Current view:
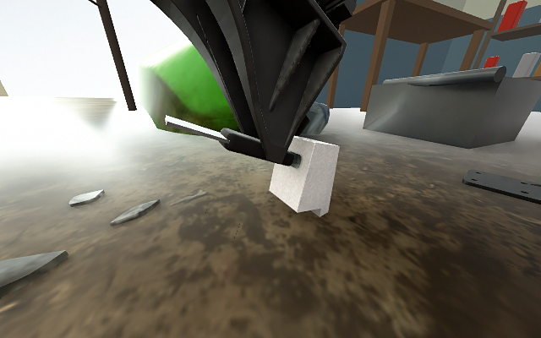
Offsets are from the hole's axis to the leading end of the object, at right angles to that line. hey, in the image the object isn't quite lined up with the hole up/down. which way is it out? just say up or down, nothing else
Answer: up

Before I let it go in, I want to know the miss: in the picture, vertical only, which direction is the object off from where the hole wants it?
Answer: Up

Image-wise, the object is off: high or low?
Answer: High

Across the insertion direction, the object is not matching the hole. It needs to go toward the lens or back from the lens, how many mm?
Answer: Back from the lens, 3 mm.

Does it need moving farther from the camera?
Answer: Yes.

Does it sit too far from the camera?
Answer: No.

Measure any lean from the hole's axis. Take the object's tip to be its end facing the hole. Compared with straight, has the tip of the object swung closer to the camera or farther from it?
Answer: farther

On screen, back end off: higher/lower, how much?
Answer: Higher, 10°

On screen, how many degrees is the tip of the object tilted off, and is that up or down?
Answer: 10°, down

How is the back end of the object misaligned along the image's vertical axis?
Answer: Tilted up

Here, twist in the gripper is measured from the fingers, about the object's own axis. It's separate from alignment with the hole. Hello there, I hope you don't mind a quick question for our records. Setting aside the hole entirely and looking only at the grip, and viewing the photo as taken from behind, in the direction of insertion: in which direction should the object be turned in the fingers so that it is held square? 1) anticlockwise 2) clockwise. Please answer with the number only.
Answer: 1
